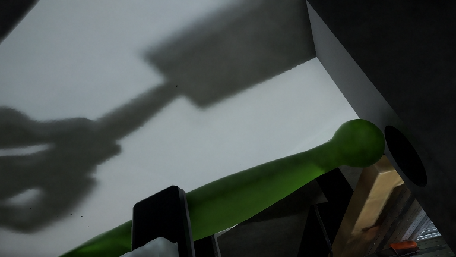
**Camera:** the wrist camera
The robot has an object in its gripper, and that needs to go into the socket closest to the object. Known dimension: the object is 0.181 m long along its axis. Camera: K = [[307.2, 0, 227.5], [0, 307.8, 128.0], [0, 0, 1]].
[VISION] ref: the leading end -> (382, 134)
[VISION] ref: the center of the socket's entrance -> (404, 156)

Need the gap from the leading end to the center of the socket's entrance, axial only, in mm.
2.0 mm

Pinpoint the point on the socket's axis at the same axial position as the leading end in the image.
(398, 158)

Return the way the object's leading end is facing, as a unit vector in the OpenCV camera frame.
[0.89, -0.41, -0.19]

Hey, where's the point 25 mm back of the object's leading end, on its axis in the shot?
(316, 161)

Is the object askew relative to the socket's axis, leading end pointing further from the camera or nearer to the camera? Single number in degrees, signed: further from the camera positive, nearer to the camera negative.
-1.2

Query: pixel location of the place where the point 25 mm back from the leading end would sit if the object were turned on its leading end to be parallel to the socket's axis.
(317, 164)

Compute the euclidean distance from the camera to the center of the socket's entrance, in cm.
12.2 cm

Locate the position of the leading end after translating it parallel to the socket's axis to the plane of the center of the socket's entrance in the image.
(387, 131)

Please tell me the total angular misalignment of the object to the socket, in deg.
3.3°
